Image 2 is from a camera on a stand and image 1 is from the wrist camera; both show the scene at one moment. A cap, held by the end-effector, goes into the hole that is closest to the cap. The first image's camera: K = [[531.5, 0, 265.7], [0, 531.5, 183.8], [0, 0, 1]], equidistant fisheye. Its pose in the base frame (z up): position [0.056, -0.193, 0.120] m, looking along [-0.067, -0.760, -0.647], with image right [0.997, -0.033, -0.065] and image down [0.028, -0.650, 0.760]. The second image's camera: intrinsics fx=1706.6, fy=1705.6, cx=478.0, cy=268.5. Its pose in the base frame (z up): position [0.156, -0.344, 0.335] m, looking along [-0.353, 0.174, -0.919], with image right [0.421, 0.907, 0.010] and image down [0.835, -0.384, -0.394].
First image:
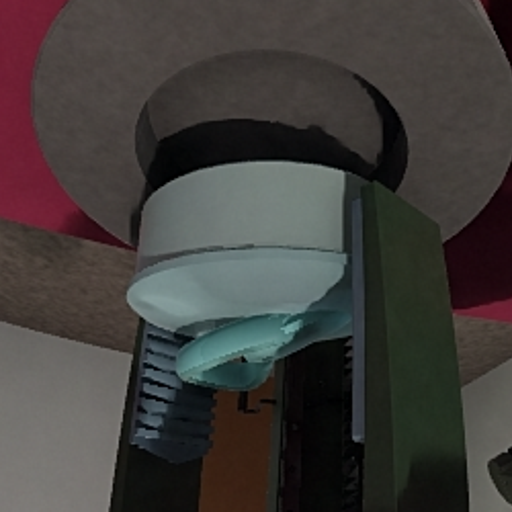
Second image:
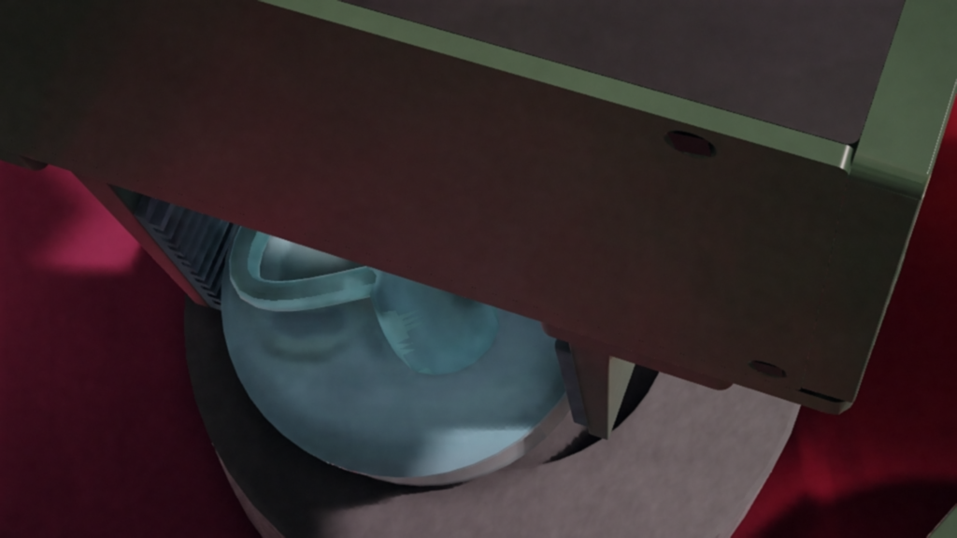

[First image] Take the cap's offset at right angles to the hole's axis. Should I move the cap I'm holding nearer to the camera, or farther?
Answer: I should move it nearer.
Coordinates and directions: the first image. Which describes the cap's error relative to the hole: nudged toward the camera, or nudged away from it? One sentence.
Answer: It's nudged away from the camera.
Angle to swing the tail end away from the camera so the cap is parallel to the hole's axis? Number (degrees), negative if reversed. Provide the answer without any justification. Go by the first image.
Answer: -11
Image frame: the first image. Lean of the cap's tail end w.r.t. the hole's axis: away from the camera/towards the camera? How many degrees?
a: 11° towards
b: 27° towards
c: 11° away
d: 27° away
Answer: c
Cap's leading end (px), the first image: (269, 224)
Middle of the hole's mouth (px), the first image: (270, 163)
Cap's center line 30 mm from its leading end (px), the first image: (269, 342)
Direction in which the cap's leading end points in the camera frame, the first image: [0.00, -0.87, 0.48]
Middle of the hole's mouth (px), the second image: (498, 301)
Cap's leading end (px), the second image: (430, 314)
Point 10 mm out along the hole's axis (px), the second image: (499, 281)
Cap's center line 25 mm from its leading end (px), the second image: (404, 280)
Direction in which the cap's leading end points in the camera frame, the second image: [0.15, 0.26, 0.95]
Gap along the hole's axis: 8 mm
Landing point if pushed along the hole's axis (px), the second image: (431, 330)
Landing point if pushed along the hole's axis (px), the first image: (271, 200)
